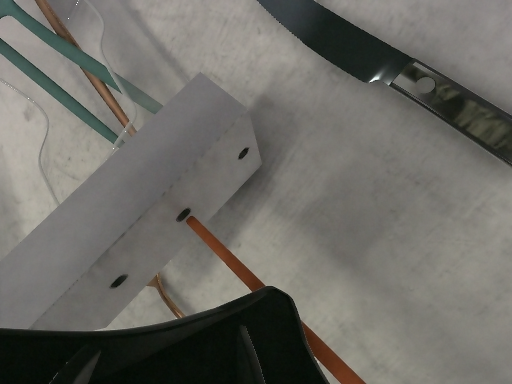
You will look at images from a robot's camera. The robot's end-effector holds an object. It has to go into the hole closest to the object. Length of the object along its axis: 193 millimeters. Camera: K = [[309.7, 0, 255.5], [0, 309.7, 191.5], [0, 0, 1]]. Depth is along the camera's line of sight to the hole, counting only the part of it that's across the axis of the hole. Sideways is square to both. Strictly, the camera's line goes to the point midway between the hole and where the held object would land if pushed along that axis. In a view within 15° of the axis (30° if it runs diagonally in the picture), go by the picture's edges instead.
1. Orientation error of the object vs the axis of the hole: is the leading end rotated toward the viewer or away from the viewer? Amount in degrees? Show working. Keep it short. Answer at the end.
If it were straight, the object would be seen about 68° from end-on
It's seen about 67° from end-on
Its rear end leans 68 - 67 = 1° toward the viewer, so its leading end points away from the viewer
=> 1 deg away
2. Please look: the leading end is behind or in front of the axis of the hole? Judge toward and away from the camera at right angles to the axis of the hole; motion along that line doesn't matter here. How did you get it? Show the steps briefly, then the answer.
Leading end at [189, 218], hole at [183, 215]
Gap along the axis ≈ 2.3 mm
Pushed straight in, it lands at [186, 215]
Its miss has a component of 2.1 px away from the viewer
Scale that way ≈ 0.81 px/mm
Offset = 2.1 / 0.81 = 2.6 mm
=> behind
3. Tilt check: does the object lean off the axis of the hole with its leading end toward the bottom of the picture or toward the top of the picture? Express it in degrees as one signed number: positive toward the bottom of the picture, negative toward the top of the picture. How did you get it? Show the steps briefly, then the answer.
Leading end at [189, 218]
50 mm back along its center line: [265, 295]
If it were straight, that would be at [266, 294]
The difference has a component of 1.1 px toward the bottom of the picture
At about 2.38 px/mm, that's 1.1 / 2.38 = 0.5 mm
Its rear end leans asin(0.5 / 50) = 1° that way, so its leading end points toward the top of the picture
=> -1
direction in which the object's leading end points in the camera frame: [-0.72, -0.63, 0.29]
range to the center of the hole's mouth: 15.0 cm
